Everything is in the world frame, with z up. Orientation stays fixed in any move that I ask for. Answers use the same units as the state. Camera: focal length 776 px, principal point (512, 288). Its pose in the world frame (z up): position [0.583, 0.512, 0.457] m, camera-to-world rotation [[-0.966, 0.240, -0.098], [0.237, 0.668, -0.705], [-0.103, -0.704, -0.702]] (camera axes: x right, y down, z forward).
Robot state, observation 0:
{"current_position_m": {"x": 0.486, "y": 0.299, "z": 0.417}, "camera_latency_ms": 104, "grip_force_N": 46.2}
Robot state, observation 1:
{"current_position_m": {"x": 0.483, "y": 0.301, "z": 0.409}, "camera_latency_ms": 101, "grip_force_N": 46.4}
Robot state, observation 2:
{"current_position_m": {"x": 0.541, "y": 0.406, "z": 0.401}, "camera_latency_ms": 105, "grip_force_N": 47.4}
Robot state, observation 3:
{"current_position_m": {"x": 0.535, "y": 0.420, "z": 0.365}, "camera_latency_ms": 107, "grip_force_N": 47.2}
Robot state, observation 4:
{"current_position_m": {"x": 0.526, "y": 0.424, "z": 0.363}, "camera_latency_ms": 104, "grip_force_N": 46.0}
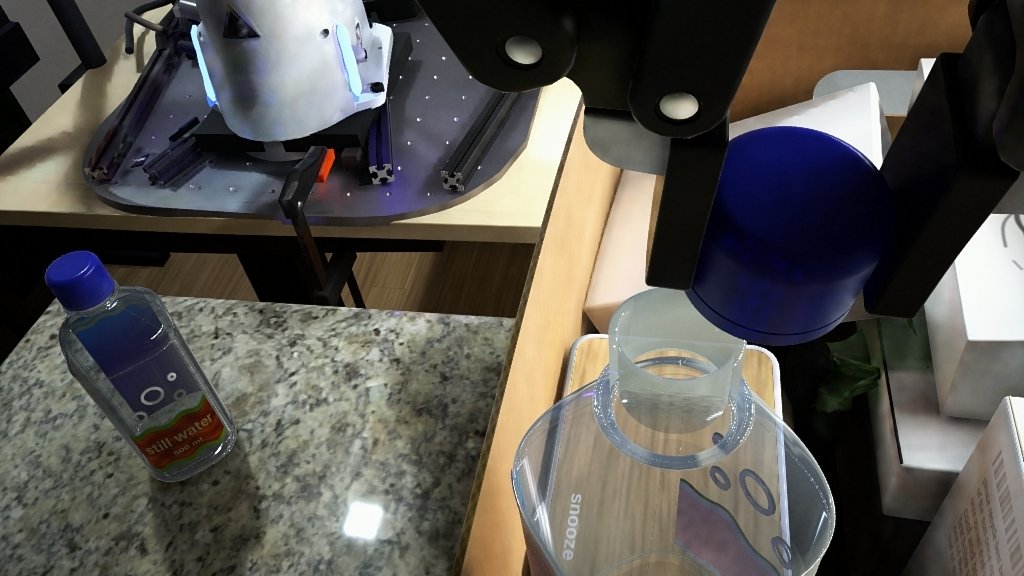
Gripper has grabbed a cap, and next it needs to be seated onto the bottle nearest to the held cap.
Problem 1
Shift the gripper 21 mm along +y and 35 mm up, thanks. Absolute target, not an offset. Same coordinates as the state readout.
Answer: {"x": 0.526, "y": 0.445, "z": 0.398}

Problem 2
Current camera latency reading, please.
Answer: 104 ms

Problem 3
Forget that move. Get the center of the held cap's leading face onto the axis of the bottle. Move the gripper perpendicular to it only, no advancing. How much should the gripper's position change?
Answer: {"x": 0.015, "y": -0.001, "z": 0.000}
